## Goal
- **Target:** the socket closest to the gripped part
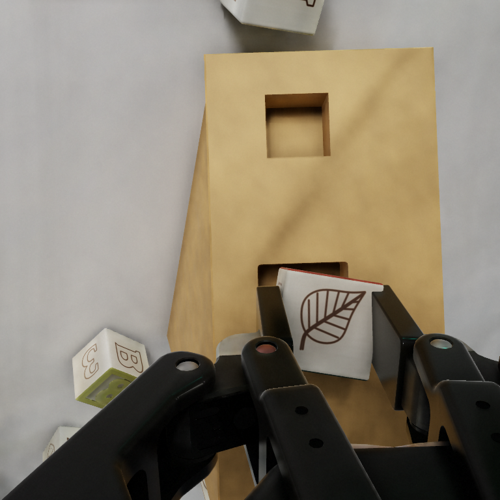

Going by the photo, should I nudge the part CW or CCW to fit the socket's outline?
Nudge it 11° CCW.

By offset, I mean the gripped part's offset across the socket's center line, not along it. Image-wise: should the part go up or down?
Up

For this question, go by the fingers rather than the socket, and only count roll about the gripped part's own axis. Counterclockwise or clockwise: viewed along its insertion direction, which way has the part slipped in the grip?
It has slipped clockwise in the grip.

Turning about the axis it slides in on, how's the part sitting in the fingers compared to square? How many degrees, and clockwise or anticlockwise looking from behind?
10 degrees clockwise

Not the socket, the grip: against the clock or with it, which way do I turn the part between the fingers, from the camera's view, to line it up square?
against

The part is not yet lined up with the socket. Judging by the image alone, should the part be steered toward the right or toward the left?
Toward the left
